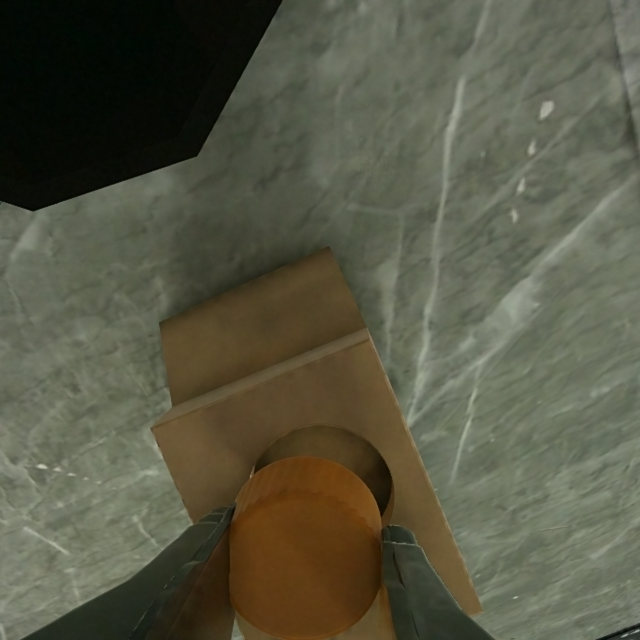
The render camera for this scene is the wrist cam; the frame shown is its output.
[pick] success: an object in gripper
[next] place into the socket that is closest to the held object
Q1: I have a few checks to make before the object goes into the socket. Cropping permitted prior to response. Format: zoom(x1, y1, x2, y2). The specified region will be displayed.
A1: zoom(150, 320, 430, 600)
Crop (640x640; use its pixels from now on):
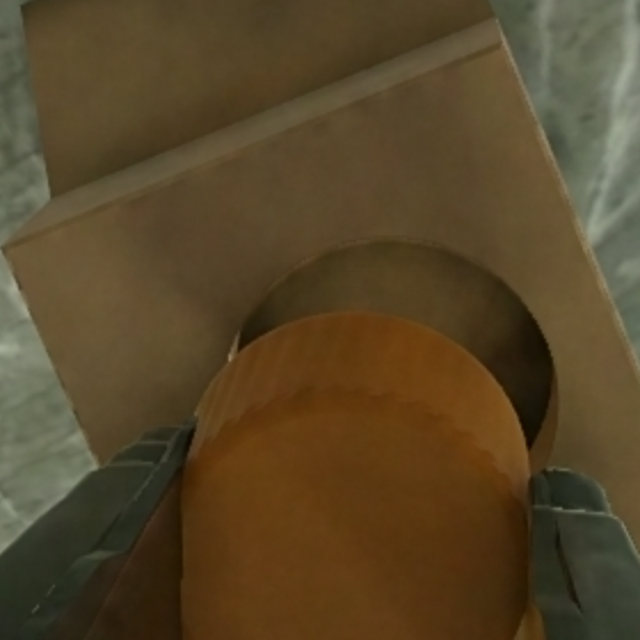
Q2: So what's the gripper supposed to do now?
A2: Tilt the object's rear end 5° toward the camera, pivoting on its leading end. Move the object 2.2 mm right and 2.9 mm toward the camera. Then push it straight in.
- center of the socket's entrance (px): [390, 402]
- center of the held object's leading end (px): [356, 476]
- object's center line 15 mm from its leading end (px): [344, 567]
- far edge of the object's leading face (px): [337, 633]
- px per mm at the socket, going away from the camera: 11.2
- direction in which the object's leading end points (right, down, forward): [0.04, -0.18, 0.98]
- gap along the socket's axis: 10.4 mm
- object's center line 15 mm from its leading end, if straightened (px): [345, 551]
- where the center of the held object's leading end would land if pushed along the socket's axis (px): [362, 432]
